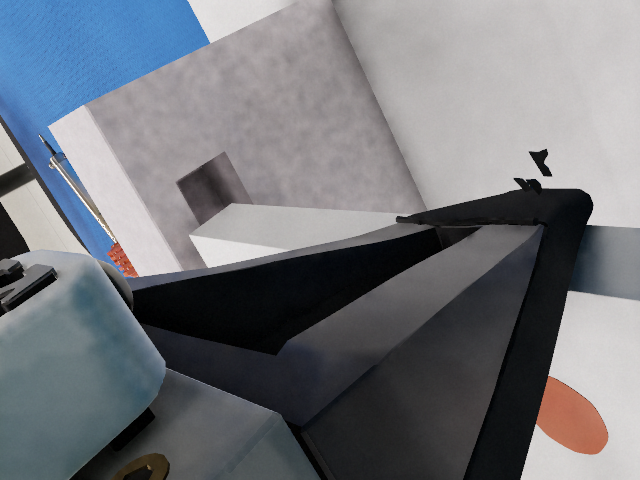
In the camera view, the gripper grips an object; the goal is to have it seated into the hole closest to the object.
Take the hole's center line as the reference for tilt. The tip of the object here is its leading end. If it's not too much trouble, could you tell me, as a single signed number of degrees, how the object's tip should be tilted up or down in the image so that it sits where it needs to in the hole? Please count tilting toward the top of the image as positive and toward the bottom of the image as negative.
-8.7°
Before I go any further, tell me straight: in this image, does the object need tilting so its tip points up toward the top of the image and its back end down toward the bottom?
No
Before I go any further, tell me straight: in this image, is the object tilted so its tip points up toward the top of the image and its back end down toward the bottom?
Yes
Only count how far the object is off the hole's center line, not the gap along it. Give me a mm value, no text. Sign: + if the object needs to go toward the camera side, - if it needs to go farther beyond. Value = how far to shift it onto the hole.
-3.9
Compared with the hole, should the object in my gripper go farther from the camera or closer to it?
It should go farther from the camera.
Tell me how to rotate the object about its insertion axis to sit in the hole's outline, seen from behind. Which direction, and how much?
Clockwise, 3.7 degrees
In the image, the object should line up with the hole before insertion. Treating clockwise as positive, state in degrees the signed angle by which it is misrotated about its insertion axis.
-3.7°
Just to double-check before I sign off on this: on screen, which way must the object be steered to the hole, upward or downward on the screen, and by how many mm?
Upward, 14.0 mm
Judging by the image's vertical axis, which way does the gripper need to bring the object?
Up
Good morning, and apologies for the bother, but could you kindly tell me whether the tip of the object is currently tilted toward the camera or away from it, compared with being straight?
Away
